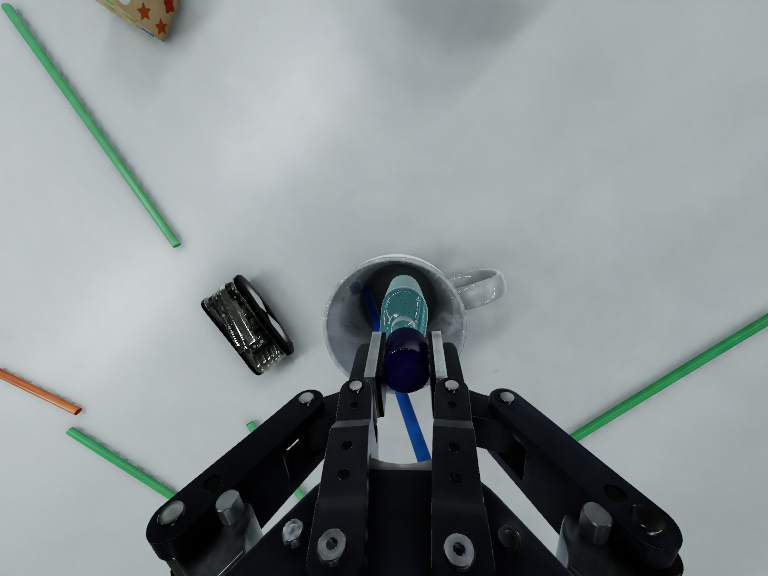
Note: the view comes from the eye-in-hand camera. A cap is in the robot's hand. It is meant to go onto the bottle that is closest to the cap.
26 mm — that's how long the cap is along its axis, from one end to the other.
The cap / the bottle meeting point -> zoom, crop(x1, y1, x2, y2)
crop(360, 290, 460, 390)
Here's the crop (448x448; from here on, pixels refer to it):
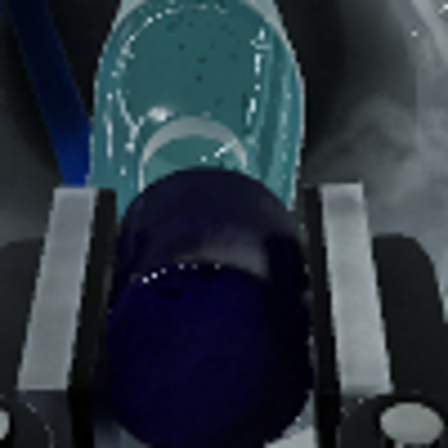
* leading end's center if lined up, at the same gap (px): (193, 248)
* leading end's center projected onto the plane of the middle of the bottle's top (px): (208, 173)
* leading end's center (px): (207, 252)
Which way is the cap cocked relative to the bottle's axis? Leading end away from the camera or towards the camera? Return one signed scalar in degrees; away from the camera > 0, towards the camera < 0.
-7
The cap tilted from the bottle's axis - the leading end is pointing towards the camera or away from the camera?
towards
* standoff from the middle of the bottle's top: 34.2 mm
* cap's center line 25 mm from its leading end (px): (203, 359)
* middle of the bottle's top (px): (196, 170)
